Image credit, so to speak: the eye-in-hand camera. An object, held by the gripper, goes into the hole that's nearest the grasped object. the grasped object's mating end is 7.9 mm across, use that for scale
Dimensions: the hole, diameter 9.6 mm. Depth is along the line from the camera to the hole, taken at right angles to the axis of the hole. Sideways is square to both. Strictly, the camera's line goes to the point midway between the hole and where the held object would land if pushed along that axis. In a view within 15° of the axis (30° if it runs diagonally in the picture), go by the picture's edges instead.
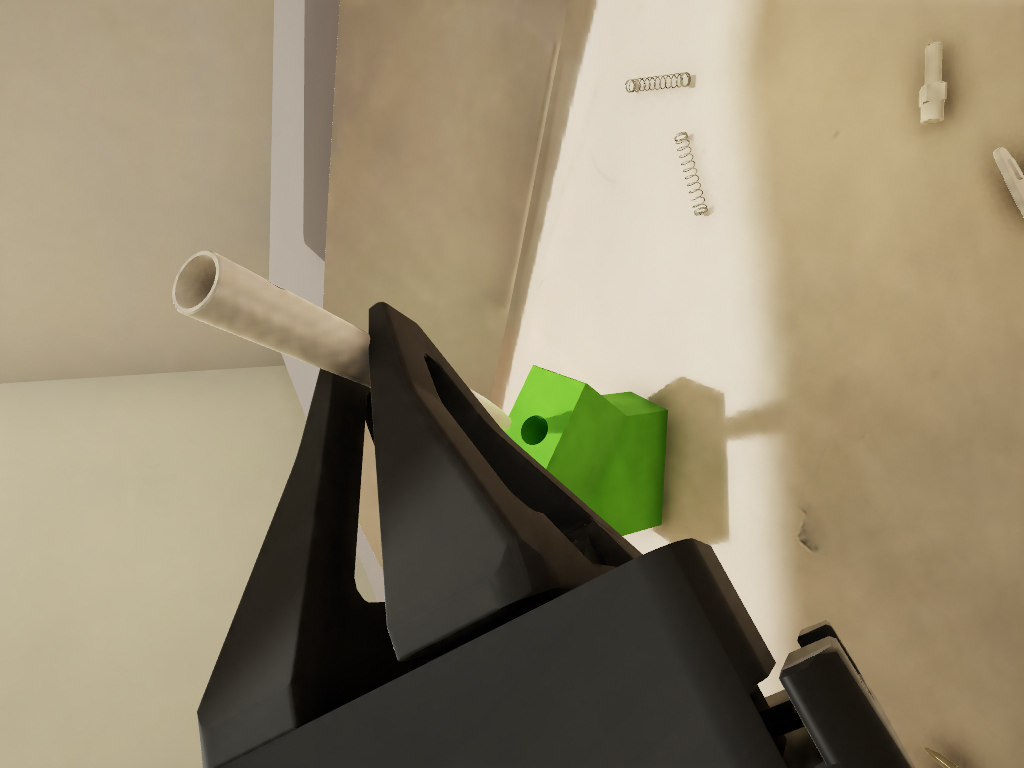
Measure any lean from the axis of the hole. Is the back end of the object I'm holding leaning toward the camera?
Yes.
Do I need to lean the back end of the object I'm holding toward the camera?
No.
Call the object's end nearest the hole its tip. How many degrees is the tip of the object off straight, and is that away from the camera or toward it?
8°, away from the camera
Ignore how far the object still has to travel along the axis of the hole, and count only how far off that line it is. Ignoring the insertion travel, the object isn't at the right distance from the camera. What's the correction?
Bring it closer to the camera.
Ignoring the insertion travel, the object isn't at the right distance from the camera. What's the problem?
It's too far from the camera.
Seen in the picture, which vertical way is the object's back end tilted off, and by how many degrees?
Down, 2°
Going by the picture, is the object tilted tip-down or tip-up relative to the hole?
tip-up
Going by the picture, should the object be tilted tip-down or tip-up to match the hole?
tip-down
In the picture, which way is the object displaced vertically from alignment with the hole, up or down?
Down
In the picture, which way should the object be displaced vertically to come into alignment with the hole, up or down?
Up
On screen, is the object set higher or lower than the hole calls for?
lower
